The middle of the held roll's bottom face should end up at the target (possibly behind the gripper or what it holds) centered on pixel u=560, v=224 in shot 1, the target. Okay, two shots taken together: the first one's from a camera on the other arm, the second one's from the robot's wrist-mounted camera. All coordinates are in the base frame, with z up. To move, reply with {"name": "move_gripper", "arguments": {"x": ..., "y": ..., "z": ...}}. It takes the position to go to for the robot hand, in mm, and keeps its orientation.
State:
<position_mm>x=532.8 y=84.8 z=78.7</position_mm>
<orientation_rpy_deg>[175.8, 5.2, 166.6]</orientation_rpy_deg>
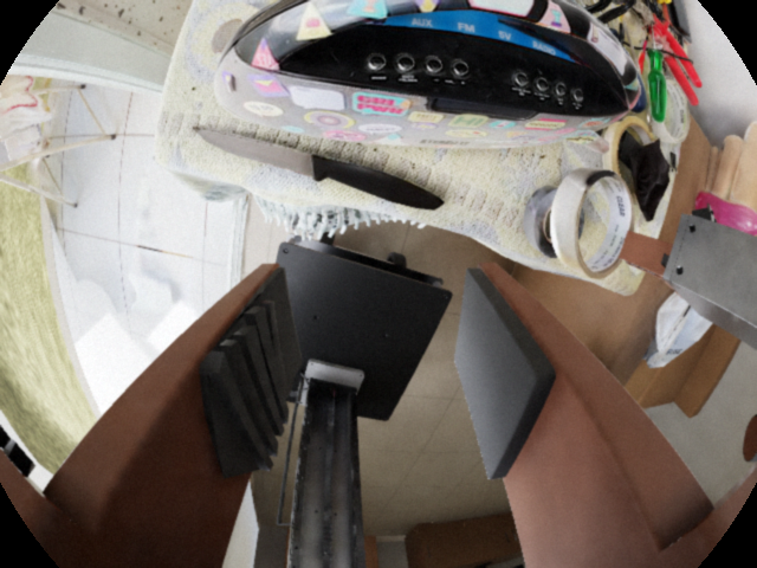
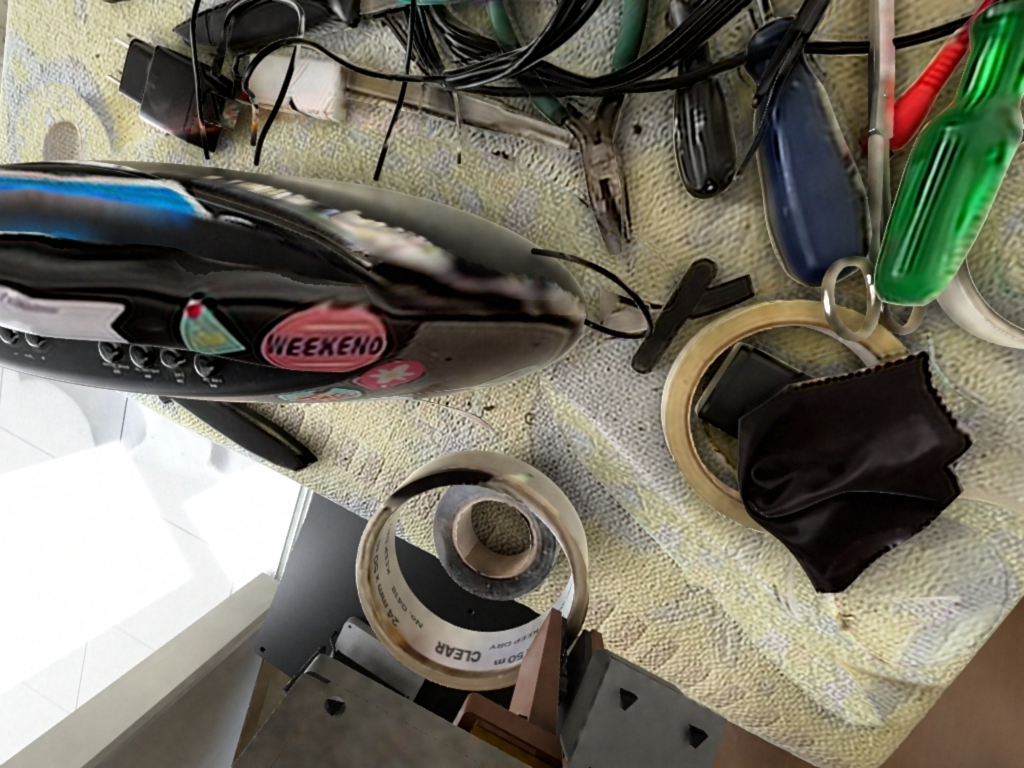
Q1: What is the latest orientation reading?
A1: [175.8, 5.2, 166.6]
